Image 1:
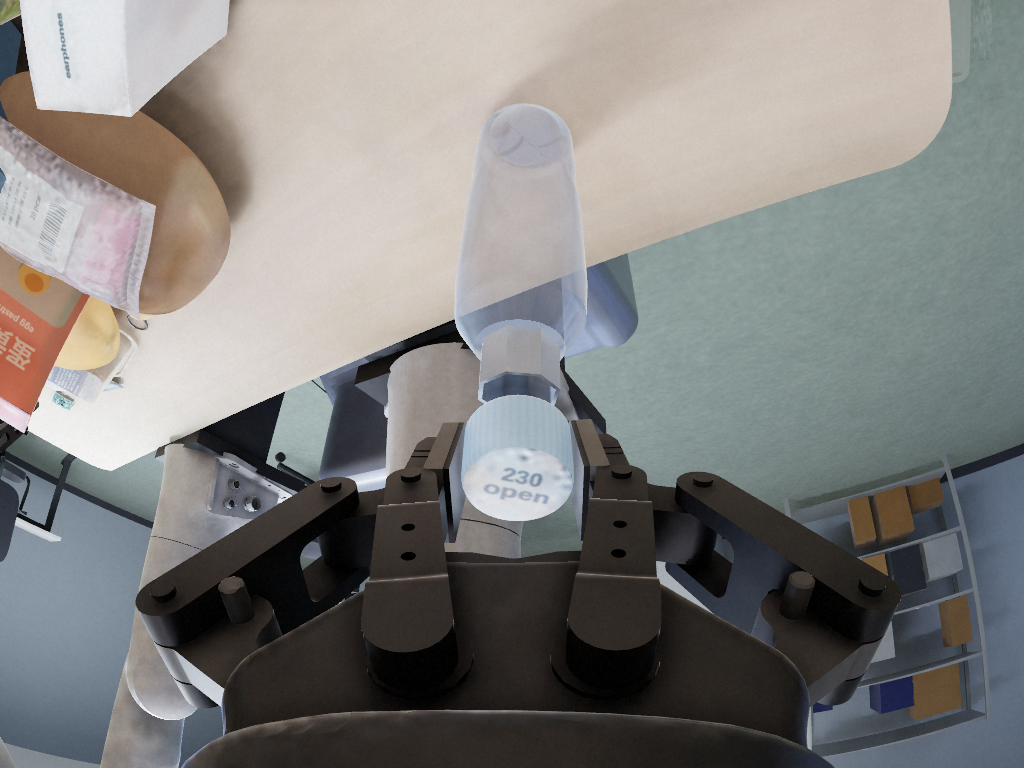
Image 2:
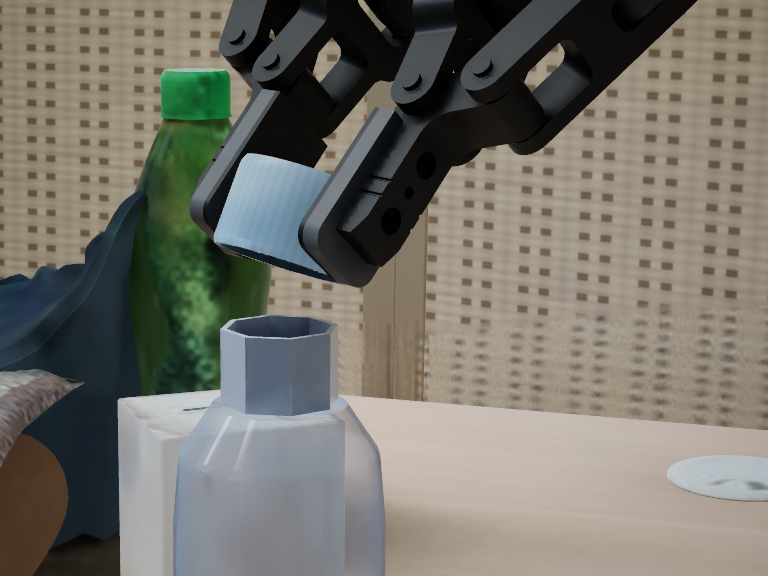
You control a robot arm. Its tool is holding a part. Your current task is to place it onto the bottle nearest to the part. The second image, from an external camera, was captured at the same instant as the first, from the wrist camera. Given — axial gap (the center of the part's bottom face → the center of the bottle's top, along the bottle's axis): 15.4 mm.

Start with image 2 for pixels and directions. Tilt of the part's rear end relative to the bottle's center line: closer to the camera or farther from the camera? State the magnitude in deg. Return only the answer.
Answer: farther, 14.0°

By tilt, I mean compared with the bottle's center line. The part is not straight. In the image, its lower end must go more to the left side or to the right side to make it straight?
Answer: right

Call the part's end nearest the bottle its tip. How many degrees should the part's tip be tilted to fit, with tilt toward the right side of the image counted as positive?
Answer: 17.6°

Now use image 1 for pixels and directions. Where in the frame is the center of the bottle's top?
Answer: [518, 394]

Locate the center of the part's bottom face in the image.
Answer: [517, 435]

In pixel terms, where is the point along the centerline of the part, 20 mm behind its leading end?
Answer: [517, 481]

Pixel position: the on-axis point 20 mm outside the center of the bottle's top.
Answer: [516, 449]

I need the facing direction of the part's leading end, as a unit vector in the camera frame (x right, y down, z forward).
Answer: [0.01, -0.58, 0.81]

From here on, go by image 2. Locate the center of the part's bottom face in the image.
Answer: [280, 263]

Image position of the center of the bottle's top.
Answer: [279, 326]

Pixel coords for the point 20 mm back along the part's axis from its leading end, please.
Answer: [305, 183]

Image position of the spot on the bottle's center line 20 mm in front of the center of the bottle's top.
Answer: [279, 244]

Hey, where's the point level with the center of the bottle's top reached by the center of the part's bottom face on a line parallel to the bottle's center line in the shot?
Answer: [280, 326]

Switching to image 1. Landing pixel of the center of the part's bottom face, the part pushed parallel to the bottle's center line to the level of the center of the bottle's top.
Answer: [518, 394]

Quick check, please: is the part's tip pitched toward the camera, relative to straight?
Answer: No

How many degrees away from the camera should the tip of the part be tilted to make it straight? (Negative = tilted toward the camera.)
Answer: -22.3°
